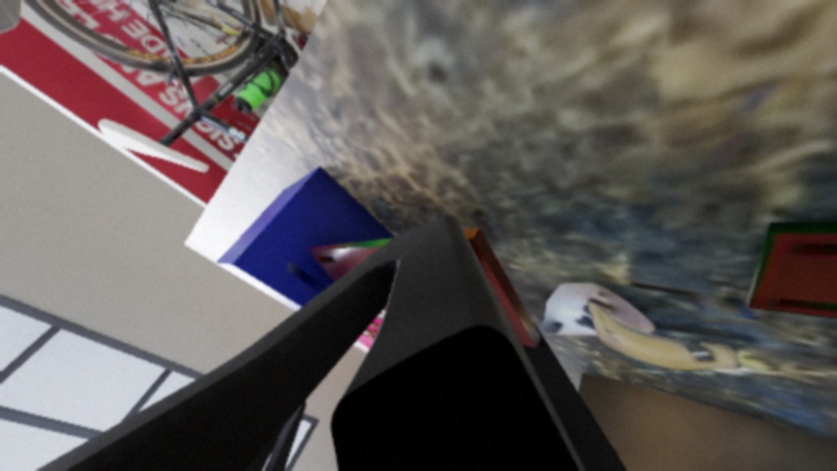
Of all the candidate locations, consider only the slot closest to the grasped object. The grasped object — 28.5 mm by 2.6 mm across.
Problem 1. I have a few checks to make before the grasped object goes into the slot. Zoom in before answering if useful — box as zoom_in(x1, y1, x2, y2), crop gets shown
zoom_in(220, 90, 560, 430)
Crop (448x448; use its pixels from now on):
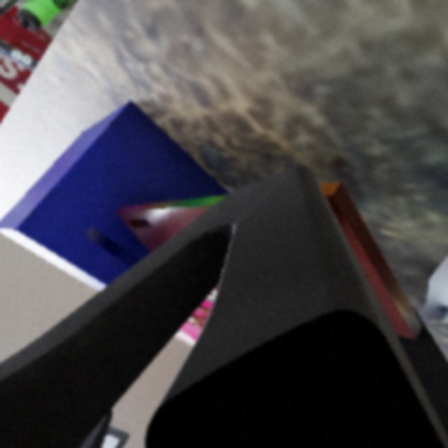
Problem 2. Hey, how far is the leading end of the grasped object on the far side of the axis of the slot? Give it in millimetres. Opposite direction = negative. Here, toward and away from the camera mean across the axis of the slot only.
5
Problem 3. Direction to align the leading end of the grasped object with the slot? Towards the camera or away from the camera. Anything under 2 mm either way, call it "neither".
towards
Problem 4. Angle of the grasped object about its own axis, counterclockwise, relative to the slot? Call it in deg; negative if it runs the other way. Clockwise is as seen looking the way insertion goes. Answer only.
-13
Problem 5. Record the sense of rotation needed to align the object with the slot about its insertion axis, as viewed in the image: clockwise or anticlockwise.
anticlockwise
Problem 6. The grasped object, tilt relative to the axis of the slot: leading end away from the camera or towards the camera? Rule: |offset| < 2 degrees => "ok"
ok
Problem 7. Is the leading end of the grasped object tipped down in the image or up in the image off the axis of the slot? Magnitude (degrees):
0 degrees
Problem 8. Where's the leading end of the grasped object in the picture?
[149, 245]
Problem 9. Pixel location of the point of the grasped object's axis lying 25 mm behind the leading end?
[189, 249]
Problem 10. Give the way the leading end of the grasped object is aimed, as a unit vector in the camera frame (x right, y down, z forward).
[-0.63, 0.07, 0.77]
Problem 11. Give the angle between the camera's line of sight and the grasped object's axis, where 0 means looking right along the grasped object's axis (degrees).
23
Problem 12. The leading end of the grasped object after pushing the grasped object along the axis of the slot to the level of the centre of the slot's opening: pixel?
[148, 244]
